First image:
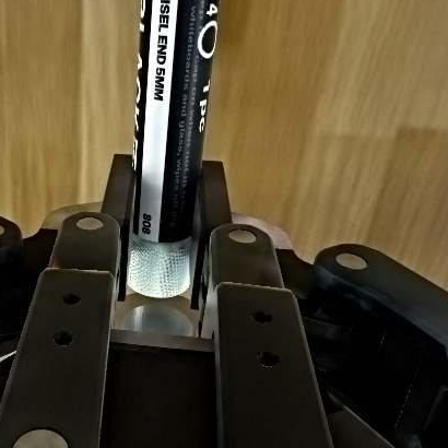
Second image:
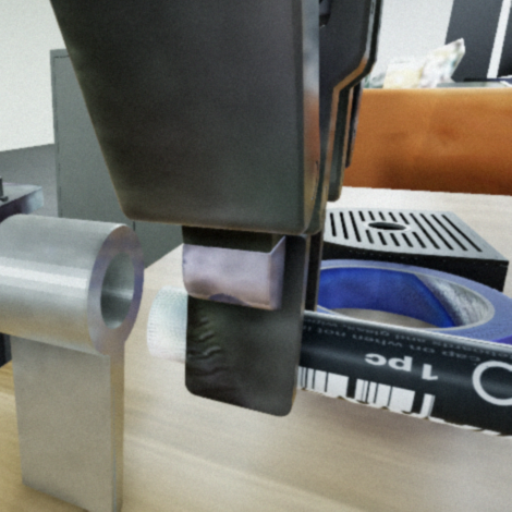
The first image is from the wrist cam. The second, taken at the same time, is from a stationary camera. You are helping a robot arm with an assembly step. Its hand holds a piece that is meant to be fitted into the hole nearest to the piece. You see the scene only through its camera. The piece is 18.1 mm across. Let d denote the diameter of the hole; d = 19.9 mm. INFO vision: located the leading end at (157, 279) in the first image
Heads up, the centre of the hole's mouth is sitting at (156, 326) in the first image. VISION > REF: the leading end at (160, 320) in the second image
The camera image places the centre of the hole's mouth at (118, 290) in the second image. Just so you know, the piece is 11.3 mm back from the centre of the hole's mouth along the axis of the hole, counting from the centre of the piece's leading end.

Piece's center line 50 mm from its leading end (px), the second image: (389, 367)
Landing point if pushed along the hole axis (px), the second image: (119, 313)
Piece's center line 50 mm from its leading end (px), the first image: (171, 105)

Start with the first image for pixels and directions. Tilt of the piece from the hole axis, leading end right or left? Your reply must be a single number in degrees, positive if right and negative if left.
-1

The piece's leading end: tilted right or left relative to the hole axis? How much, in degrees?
Left, 1°

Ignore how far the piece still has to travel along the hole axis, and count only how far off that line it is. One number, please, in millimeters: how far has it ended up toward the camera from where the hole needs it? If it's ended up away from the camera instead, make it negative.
-6.5 mm

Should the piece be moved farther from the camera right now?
No
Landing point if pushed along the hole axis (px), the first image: (155, 311)
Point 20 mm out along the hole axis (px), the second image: (194, 302)

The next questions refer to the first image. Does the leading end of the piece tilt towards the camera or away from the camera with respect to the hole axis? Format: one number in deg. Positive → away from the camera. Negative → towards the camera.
0
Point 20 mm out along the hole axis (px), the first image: (160, 266)
